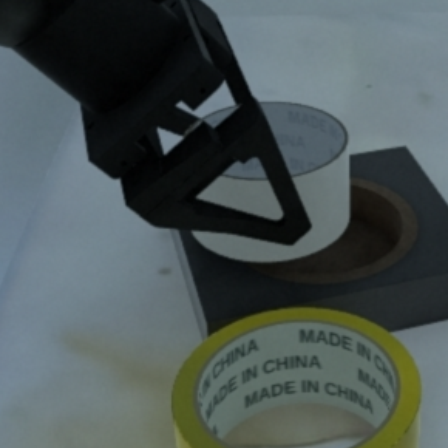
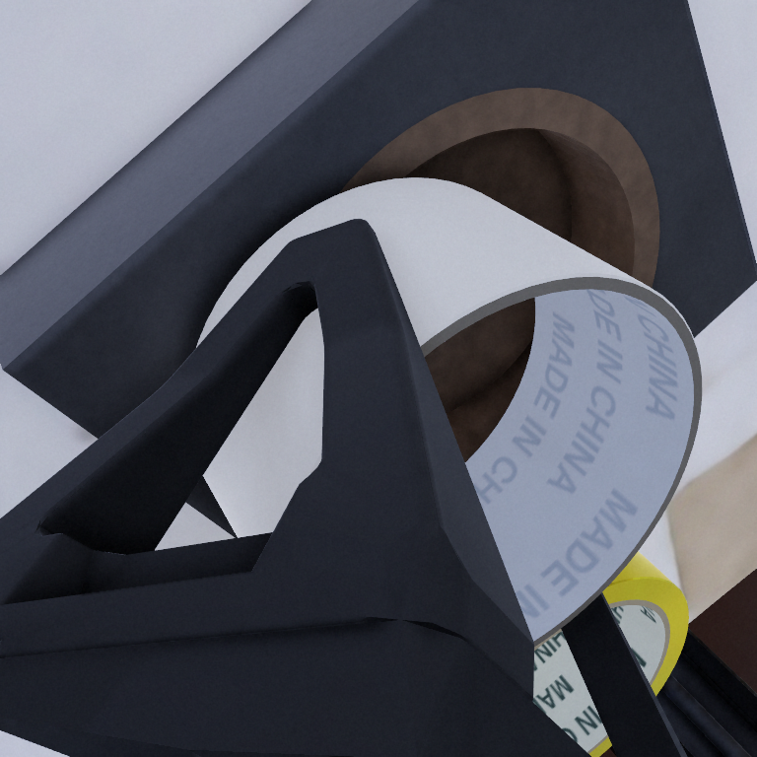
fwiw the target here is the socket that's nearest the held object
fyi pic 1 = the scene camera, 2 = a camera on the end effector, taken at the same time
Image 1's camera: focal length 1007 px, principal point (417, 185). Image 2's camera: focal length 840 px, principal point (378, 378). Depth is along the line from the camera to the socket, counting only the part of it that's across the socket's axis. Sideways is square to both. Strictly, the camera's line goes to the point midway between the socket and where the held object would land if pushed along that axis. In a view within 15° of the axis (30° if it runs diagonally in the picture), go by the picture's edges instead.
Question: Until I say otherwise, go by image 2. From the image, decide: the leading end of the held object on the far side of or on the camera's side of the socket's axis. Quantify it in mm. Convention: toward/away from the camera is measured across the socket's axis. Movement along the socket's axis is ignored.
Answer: Camera's side, 15 mm
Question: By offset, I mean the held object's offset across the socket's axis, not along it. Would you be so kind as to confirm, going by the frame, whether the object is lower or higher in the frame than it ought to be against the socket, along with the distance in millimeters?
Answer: Lower, 22 mm
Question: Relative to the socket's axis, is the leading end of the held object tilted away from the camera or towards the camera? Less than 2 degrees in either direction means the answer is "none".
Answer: none
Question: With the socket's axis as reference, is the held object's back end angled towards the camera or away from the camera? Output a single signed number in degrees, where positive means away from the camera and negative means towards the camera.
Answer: -1
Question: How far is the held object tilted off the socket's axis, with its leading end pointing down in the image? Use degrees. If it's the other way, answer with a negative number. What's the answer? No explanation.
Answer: 0
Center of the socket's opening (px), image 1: (322, 225)
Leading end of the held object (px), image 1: (270, 216)
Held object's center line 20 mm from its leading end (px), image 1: (268, 182)
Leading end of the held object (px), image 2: (381, 373)
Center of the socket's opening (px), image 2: (484, 322)
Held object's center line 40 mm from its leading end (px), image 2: (495, 488)
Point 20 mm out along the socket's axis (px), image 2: (542, 366)
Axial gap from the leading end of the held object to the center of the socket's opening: 3 mm
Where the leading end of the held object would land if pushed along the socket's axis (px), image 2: (374, 366)
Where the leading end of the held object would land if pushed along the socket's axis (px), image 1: (270, 221)
